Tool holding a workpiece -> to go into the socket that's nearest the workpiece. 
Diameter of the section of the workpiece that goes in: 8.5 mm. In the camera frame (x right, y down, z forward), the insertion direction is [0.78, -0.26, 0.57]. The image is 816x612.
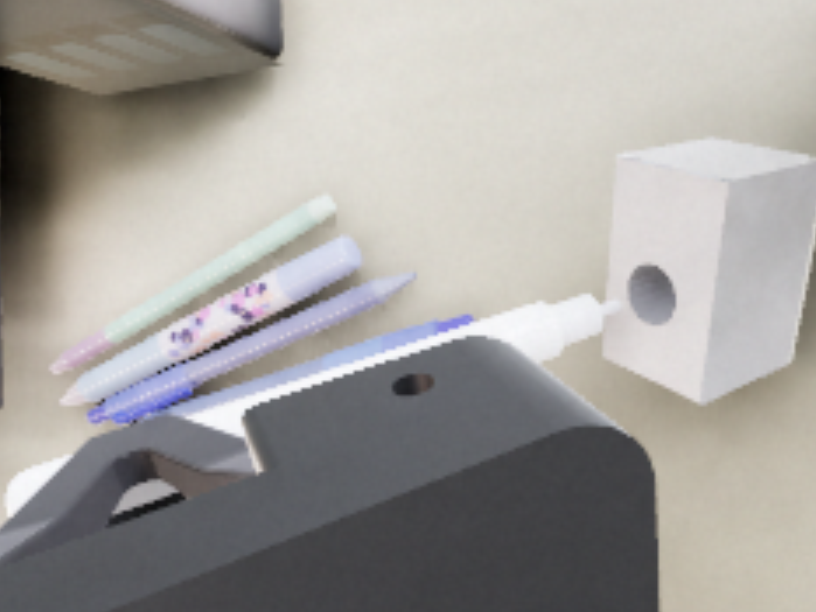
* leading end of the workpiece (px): [620, 304]
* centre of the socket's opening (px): [651, 295]
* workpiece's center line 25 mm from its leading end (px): [518, 339]
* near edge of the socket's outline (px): [674, 287]
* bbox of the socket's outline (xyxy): [627, 263, 676, 326]
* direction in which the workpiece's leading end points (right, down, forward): [0.88, -0.30, 0.35]
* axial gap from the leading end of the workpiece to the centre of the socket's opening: 2 mm
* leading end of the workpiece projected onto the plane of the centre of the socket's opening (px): [626, 302]
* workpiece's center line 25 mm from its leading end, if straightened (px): [531, 333]
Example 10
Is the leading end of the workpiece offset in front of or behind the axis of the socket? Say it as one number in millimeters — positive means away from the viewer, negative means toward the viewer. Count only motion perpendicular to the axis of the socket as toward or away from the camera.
7
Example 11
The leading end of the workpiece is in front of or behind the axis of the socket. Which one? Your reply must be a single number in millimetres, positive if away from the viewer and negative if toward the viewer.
7
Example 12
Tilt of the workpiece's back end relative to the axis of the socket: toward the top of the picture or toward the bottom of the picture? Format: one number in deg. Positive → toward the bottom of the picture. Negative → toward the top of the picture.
0.7
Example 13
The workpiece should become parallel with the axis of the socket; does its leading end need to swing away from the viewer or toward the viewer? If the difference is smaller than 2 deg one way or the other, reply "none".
away
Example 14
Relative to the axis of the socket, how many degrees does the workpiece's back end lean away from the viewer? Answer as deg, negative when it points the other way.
13.8
